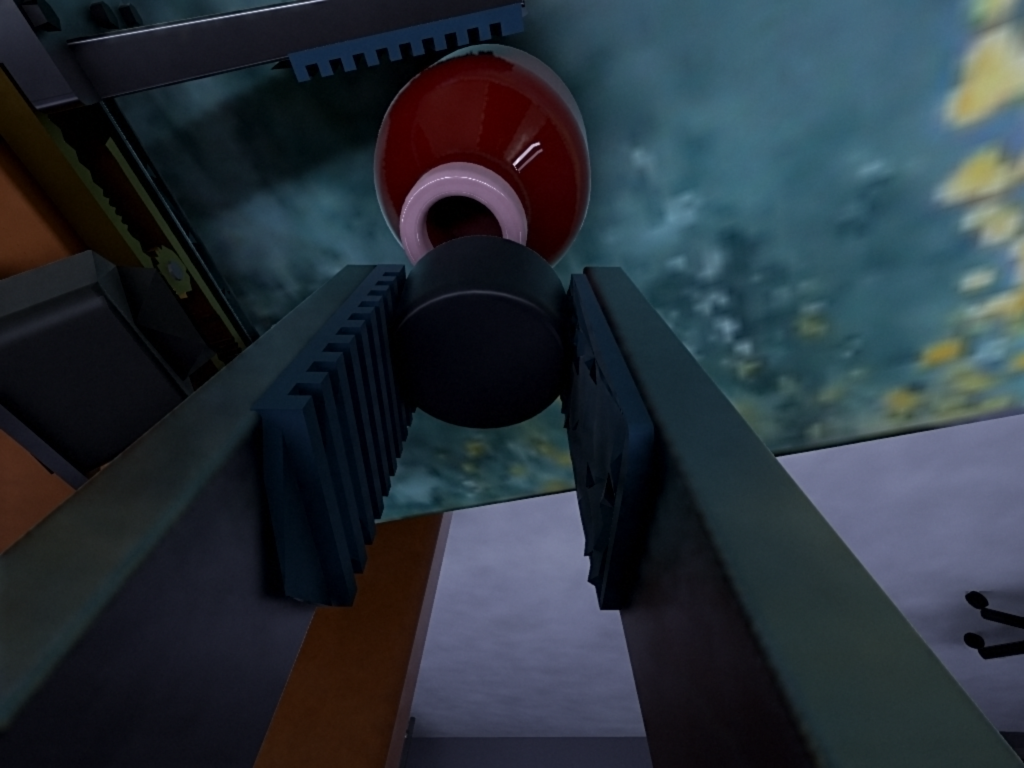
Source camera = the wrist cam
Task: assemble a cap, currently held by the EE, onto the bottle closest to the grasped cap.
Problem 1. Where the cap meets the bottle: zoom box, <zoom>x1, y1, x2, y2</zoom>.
<zoom>320, 110, 620, 410</zoom>
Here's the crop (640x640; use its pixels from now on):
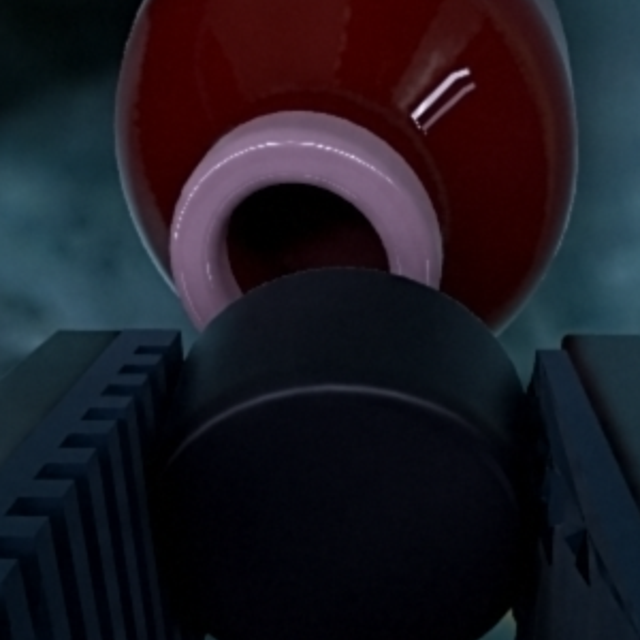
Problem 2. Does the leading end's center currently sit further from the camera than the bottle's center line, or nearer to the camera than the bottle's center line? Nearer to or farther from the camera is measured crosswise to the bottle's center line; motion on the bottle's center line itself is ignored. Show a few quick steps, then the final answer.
Leading end at (351,432), bottle at (300,278)
Gap along the axis ≈ 12.7 mm
Pushed straight on, it lands at (372,350)
Its miss has a component of 44.0 px further from the camera
Scale that way ≈ 11.17 px/mm
Offset = 44.0 / 11.17 = 3.9 mm
Answer: Further
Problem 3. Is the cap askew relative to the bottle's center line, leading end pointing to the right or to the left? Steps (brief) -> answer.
Leading end at (351,432)
10 mm back along its center line: (344,515)
If it were straight, that would be at (331,513)
The difference has a component of 12.2 px to the right
At about 15.08 px/mm, that's 12.2 / 15.08 = 0.8 mm
Its tail end leans asin(0.8 / 10) = 5° that way, so its leading end points to the left
Answer: Left
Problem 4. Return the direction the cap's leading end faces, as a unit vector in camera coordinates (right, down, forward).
[0.01, -0.67, 0.75]
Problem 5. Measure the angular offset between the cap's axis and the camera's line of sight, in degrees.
33°
